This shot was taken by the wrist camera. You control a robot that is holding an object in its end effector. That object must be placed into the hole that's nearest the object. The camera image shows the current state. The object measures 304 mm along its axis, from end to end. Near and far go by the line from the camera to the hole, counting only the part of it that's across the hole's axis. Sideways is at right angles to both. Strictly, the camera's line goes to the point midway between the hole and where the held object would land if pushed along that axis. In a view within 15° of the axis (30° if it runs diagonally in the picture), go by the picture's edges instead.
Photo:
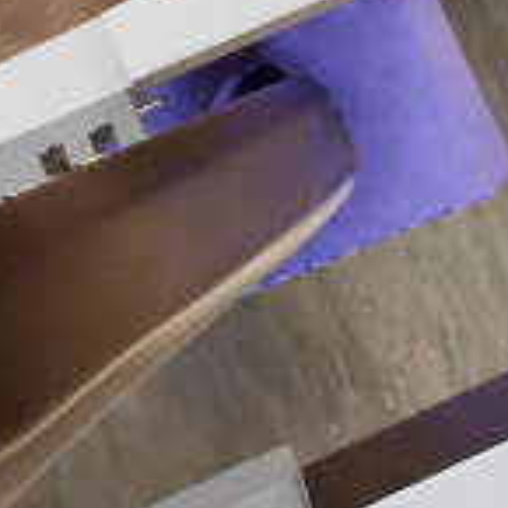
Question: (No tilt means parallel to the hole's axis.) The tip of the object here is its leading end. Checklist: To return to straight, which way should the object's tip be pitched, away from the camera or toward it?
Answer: The tip should be pitched 5° toward the camera.
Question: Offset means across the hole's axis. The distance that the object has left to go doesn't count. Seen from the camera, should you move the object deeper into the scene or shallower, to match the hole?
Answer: Deeper
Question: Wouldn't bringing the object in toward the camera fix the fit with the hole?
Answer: No
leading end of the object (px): (306, 141)
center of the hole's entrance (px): (266, 133)
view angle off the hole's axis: 20°
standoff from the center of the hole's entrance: 1.6 mm
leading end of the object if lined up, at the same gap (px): (264, 134)
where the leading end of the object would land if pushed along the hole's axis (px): (308, 140)
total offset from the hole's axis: 10.3 mm
